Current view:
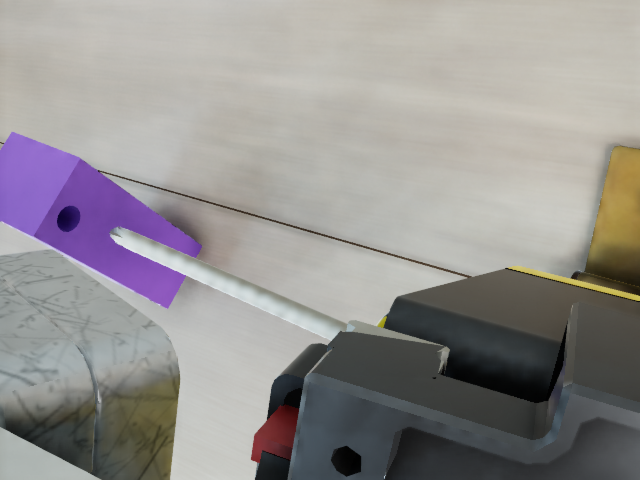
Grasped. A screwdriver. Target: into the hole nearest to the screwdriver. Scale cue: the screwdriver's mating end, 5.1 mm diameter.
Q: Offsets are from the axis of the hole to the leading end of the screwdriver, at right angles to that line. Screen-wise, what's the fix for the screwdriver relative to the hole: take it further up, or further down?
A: Take it further down on the screen.

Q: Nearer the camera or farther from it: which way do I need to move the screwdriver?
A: Nearer the camera.

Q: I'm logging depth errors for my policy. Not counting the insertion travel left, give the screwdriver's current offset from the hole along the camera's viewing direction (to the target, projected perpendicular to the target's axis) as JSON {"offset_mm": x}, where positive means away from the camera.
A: {"offset_mm": 2.0}

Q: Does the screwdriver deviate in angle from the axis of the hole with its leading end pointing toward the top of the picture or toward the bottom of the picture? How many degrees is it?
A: 0 degrees

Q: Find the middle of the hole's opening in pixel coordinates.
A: (68, 218)

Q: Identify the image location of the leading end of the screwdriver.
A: (111, 231)

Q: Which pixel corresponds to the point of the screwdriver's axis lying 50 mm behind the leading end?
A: (240, 289)

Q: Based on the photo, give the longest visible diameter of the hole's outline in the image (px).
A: 28 px

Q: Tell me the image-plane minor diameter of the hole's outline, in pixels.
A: 22 px

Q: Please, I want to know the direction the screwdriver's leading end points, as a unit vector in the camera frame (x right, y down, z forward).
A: [-0.81, -0.30, 0.51]

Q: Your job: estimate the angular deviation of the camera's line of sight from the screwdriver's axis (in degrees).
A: 44 degrees

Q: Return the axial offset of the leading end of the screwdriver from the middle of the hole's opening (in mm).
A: 16.2 mm

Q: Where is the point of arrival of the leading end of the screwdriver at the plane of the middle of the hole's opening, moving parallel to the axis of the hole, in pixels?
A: (76, 216)

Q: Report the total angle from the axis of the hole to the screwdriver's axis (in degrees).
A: 1 degree
